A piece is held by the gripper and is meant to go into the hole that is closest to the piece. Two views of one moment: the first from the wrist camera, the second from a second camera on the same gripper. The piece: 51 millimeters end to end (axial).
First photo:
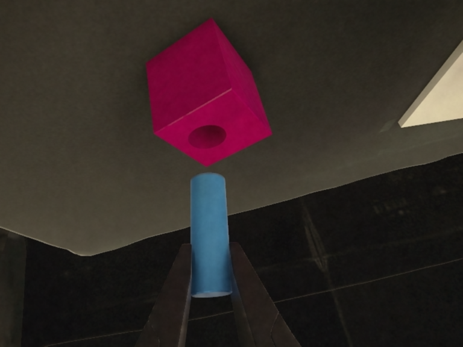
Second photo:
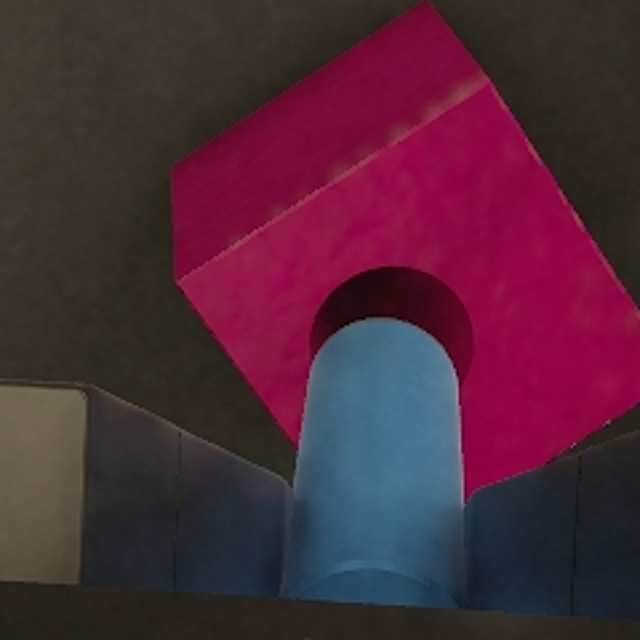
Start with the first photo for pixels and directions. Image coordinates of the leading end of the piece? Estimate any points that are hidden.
[207, 179]
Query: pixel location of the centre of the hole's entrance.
[207, 137]
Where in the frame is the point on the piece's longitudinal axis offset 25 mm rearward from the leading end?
[209, 231]
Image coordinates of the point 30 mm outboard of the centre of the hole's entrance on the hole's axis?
[217, 186]
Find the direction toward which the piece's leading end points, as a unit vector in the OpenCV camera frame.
[-0.07, -0.88, 0.47]
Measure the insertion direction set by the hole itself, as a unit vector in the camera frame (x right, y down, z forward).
[-0.21, -0.85, 0.48]
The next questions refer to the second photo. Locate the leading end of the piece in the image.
[383, 385]
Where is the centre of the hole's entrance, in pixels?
[392, 345]
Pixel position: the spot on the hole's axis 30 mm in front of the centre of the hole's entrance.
[427, 449]
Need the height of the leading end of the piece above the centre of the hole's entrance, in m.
0.029
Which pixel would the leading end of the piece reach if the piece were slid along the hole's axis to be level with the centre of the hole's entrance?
[354, 292]
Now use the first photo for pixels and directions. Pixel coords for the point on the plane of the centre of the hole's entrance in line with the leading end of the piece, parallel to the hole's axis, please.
[198, 130]
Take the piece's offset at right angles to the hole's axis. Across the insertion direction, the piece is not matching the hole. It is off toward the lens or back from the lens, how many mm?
Toward the lens, 8 mm.
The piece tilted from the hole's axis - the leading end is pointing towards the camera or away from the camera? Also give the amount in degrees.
1 deg towards
